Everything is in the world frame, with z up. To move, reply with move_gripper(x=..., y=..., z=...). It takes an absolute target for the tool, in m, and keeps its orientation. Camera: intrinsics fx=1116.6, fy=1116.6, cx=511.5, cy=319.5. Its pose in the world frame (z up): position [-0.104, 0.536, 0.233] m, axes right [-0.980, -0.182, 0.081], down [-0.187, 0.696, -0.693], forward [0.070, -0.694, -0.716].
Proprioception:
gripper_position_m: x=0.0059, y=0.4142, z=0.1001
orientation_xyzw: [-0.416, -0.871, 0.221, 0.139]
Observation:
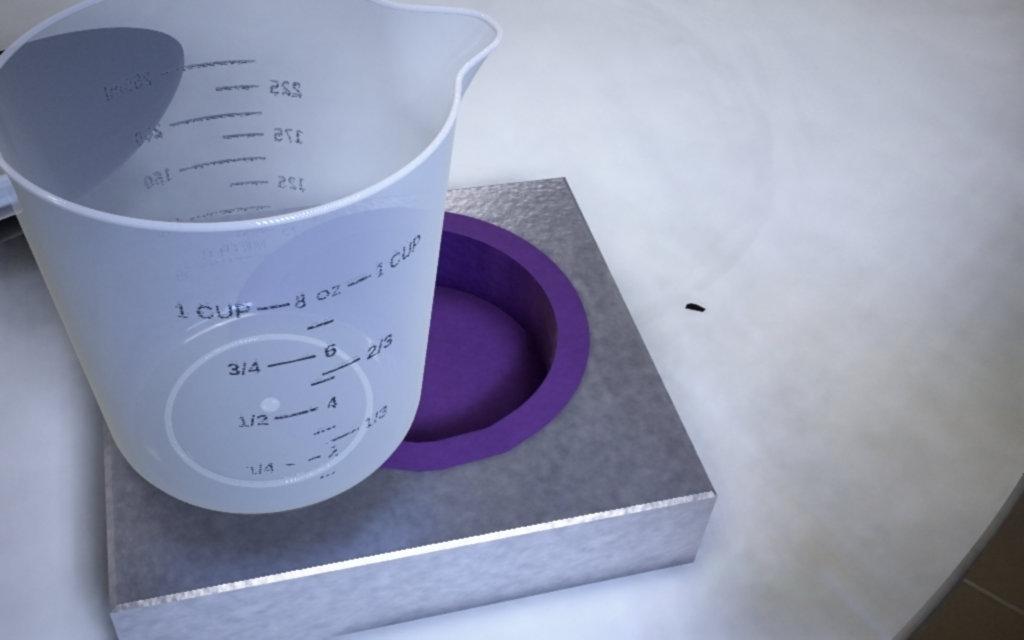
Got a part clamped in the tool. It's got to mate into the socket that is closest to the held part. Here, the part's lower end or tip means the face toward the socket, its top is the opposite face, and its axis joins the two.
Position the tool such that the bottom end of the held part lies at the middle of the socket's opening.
move_gripper(x=-0.0177, y=0.3767, z=0.0959)
